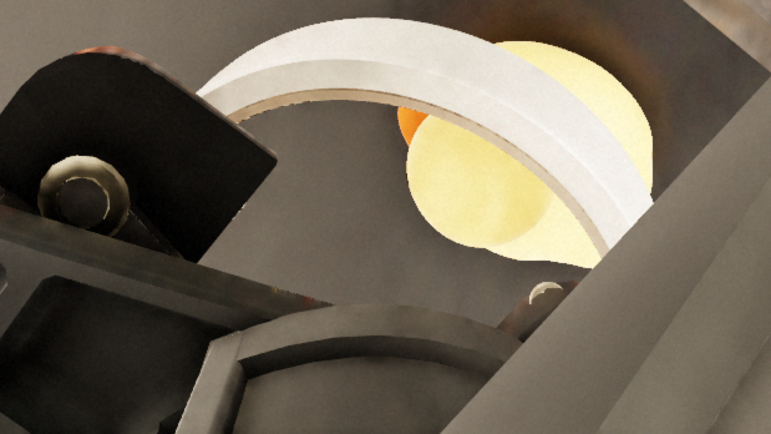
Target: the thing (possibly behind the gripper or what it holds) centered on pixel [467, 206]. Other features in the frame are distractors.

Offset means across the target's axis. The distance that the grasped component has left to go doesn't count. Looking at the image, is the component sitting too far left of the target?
Yes

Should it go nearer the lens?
Yes

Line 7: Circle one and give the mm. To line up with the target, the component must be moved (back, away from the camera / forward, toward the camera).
Forward, toward the camera, 8.9 mm

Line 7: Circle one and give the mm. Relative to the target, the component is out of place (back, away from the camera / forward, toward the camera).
Back, away from the camera, 8.9 mm
